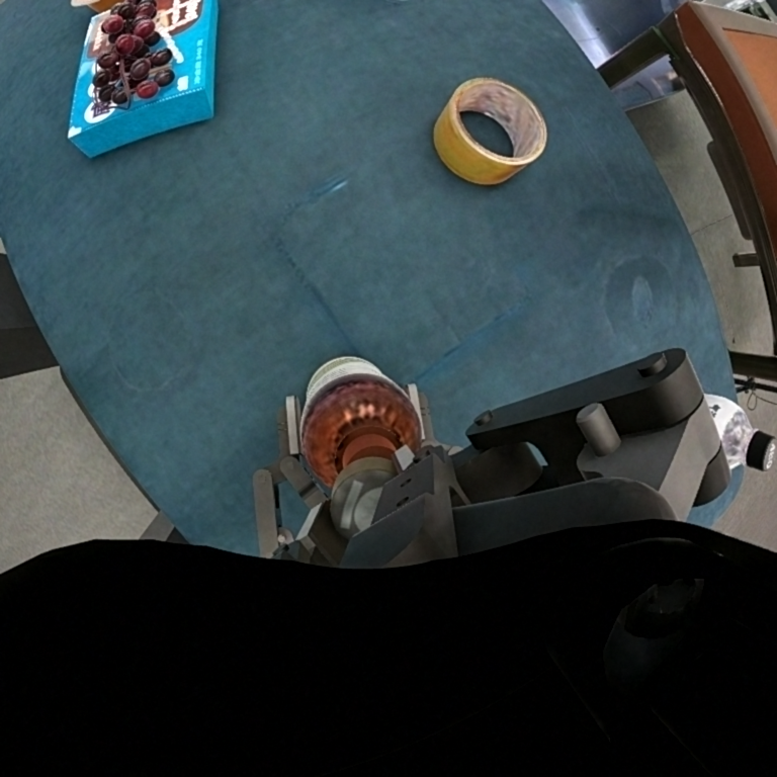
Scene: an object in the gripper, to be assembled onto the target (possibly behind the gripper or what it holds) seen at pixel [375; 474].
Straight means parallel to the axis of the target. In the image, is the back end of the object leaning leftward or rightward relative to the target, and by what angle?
Leftward, 4°
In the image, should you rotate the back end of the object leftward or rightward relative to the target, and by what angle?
Rightward, 4°
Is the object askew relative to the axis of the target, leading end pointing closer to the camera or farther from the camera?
Farther
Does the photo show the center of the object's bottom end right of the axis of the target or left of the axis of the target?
Left
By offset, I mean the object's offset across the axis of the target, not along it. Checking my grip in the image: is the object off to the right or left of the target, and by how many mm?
Left, 3.5 mm
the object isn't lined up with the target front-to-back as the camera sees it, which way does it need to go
forward, toward the camera
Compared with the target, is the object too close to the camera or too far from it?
Too far
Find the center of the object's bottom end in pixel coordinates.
(373, 496)
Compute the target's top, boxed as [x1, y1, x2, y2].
[345, 446, 405, 501]
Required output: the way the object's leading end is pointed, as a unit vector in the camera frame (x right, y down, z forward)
[-0.05, -0.02, 1.00]
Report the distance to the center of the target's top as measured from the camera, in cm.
15.9 cm
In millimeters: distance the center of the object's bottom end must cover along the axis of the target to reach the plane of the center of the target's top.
15.3 mm
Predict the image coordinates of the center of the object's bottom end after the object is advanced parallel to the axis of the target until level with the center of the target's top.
(368, 480)
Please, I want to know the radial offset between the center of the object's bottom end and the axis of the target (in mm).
3.9
